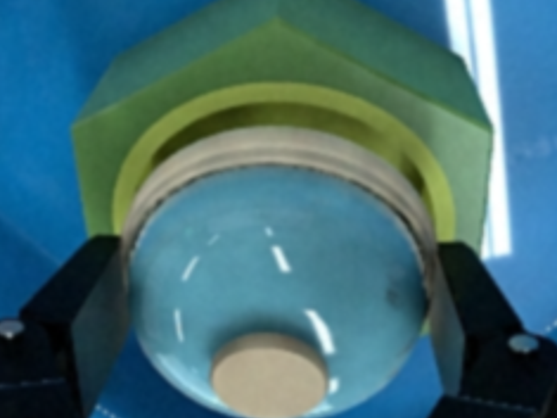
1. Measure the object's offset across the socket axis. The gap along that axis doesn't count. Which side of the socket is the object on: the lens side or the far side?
the lens side

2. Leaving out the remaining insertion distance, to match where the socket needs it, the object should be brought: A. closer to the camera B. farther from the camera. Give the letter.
B

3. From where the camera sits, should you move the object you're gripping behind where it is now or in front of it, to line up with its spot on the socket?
Behind
